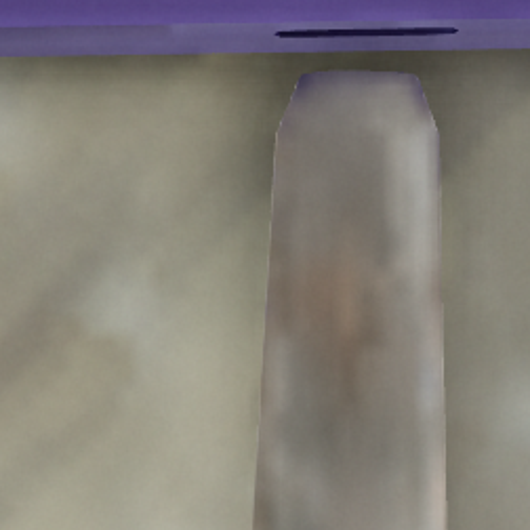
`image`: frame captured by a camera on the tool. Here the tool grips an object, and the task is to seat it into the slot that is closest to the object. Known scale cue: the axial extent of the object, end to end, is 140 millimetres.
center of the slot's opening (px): [366, 32]
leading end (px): [358, 74]
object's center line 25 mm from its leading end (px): [350, 439]
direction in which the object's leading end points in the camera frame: [0.02, -0.99, 0.13]
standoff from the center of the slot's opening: 2.4 mm
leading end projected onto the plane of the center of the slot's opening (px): [358, 38]
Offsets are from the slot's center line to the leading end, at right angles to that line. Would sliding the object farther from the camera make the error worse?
Yes
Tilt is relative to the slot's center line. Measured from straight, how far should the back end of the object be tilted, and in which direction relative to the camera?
11°, away from the camera
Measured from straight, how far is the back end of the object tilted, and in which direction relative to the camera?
11°, toward the camera
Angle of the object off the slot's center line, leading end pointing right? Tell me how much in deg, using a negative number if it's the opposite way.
1
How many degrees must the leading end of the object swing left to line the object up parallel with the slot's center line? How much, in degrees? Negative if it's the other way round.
1
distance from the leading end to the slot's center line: 1.7 mm
